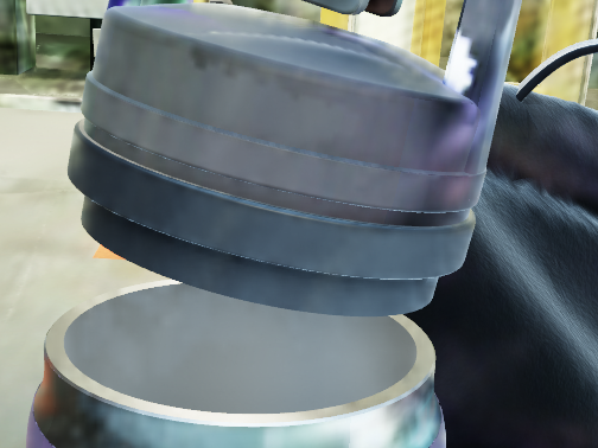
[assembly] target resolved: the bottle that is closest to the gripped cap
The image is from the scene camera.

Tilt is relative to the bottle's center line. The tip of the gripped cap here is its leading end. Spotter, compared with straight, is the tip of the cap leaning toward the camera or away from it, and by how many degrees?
Toward the camera, 2°
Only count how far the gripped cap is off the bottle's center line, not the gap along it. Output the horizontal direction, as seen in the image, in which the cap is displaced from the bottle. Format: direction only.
right
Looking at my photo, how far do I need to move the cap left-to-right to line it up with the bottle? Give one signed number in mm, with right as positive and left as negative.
-2.9 mm
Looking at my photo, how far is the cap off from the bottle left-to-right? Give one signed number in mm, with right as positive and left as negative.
+2.9 mm
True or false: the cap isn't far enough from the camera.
False
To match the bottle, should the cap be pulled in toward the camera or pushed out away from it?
Pulled in
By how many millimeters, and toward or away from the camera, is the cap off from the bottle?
1.0 mm away from the camera.
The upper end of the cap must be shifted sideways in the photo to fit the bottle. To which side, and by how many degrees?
Left, 10°
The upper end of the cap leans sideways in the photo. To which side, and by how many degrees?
Right, 10°
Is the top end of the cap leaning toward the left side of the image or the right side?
Right side
